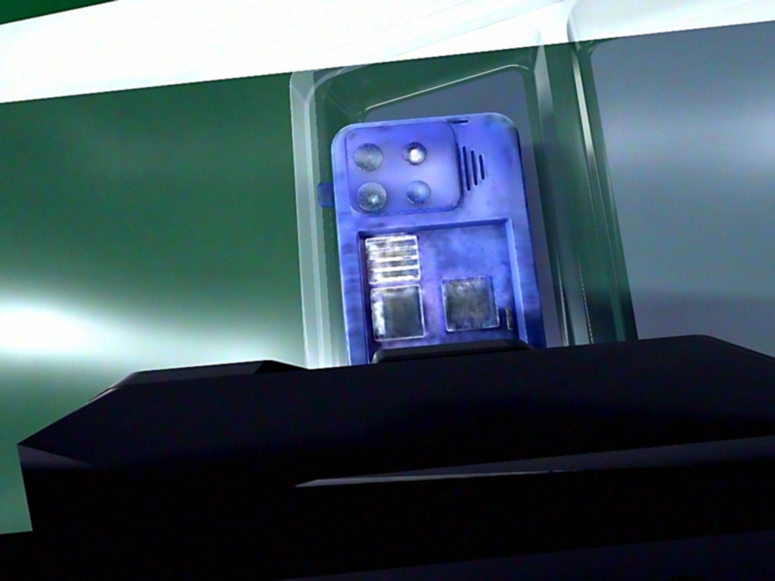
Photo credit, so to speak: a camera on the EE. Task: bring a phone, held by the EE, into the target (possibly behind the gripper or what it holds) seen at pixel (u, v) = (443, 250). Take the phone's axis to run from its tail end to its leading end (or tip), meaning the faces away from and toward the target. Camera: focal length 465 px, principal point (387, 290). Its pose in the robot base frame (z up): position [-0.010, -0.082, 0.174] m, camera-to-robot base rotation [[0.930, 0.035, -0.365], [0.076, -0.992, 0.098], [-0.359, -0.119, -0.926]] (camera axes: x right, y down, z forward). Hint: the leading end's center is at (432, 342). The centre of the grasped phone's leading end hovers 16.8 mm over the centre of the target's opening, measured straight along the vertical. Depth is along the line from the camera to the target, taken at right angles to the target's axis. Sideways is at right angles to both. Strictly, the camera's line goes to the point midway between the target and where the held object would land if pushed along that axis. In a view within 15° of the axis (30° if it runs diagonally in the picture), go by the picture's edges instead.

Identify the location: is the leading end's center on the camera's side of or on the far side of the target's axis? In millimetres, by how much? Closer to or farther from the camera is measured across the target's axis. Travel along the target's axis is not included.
14 mm to the camera's side

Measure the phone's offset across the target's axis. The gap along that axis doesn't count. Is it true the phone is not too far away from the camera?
Yes

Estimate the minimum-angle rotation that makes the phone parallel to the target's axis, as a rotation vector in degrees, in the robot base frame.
[2, -21, 0]

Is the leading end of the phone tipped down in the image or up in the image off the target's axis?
down

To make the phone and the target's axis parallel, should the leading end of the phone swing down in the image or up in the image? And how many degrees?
9° up

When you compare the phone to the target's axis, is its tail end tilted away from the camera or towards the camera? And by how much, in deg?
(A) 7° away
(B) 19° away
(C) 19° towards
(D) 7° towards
C

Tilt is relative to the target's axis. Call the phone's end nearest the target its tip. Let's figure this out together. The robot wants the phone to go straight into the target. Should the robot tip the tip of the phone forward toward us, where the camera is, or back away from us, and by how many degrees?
Forward toward us, 19 degrees.

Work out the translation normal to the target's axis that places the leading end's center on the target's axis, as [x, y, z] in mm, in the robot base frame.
[-3.0, 31.3, 0.0]

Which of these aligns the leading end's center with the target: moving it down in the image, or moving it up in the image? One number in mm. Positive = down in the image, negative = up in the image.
-28

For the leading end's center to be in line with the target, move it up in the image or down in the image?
up

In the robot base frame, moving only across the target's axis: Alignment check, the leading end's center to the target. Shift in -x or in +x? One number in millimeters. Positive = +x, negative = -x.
-3

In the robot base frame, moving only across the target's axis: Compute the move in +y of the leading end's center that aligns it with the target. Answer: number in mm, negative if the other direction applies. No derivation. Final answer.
+31
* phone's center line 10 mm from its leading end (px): (435, 342)
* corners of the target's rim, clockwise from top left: (320, 75), (537, 1), (615, 498), (350, 494)
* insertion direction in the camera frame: [0.36, 0.12, 0.93]
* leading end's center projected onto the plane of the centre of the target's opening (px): (445, 343)
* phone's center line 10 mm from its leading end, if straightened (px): (422, 342)
